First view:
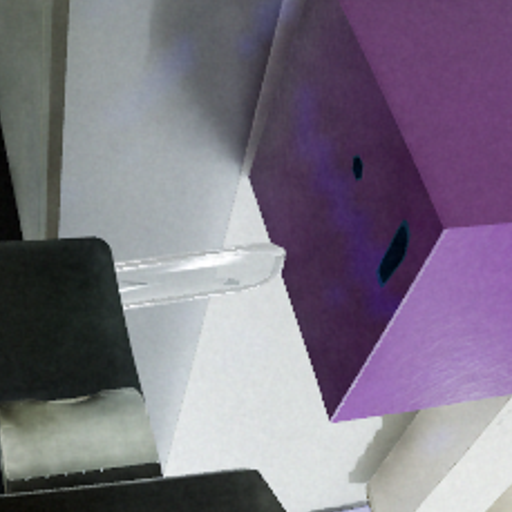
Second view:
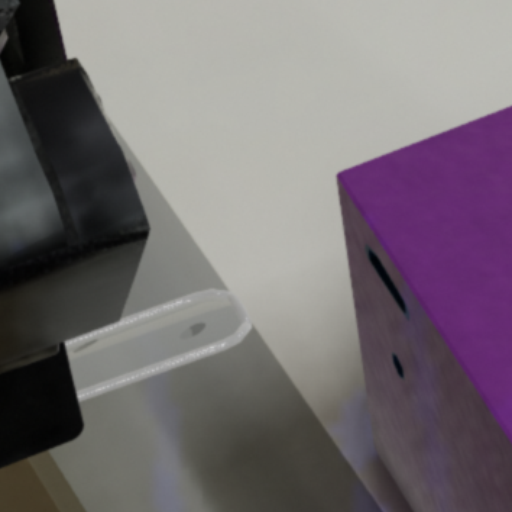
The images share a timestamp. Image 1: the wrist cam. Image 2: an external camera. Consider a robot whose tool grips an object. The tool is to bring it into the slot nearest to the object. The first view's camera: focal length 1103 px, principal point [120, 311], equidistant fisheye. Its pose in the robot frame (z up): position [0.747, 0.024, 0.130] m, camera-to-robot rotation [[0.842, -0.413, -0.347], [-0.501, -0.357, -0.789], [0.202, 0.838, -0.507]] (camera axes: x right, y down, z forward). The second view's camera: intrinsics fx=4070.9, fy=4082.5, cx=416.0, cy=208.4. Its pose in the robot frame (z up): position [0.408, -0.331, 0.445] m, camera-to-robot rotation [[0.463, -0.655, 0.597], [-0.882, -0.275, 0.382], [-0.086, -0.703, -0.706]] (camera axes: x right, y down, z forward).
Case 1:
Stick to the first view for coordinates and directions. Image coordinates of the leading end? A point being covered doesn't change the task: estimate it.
[281, 266]

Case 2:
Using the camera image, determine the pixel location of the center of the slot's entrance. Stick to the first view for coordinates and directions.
[394, 257]

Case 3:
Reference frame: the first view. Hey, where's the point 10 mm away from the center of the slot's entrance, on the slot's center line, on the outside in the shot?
[333, 263]

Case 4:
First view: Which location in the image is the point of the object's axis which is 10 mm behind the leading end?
[213, 274]

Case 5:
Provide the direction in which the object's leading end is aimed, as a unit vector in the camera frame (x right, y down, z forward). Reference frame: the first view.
[0.97, -0.12, 0.22]

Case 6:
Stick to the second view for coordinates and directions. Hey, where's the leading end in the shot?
[243, 306]

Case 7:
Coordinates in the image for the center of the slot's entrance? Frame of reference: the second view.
[386, 278]

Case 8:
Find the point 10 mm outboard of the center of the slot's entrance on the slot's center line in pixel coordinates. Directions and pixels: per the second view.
[319, 305]

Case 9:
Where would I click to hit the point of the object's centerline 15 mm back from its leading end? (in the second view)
[140, 345]

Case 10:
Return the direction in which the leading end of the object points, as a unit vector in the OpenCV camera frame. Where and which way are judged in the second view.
[0.91, -0.33, 0.25]

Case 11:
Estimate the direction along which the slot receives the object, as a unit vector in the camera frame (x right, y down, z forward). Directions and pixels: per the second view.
[0.91, -0.35, 0.24]

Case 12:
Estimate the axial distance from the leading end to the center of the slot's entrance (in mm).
20

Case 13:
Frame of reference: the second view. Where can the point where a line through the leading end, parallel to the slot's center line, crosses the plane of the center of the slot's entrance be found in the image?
[375, 255]

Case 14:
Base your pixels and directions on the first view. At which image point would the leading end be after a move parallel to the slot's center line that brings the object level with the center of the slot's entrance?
[404, 253]

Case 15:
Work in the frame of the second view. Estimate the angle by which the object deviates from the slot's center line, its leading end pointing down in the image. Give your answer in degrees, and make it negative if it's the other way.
1.1

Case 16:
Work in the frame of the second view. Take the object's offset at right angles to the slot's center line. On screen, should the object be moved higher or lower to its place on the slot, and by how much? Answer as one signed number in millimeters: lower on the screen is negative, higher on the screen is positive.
-3 mm

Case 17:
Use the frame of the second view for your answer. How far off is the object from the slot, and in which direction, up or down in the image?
3 mm up

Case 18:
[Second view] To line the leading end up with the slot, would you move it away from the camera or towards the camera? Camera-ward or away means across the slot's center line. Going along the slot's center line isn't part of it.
Towards

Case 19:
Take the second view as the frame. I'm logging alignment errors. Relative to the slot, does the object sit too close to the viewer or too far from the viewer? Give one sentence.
It sits too far from the viewer.
